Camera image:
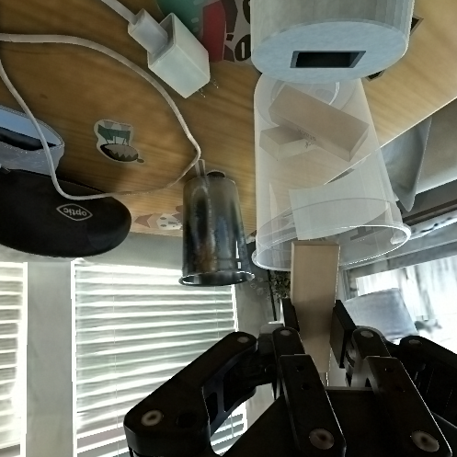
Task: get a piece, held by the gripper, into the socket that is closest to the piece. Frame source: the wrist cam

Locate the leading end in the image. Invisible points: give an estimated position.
[315, 242]

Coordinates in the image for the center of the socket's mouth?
[325, 60]

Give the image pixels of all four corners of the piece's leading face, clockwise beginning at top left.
[291, 240], [333, 240], [340, 245], [294, 244]

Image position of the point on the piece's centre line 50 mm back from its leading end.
[309, 328]

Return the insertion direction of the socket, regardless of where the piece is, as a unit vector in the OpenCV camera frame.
[0.00, -0.94, -0.35]

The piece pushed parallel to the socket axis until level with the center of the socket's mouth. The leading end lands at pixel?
[326, 63]

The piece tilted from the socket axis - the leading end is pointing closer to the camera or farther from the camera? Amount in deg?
Farther, 2°

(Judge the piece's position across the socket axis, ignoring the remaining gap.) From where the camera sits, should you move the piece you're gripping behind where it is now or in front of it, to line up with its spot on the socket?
In front

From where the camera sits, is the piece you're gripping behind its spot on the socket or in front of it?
Behind
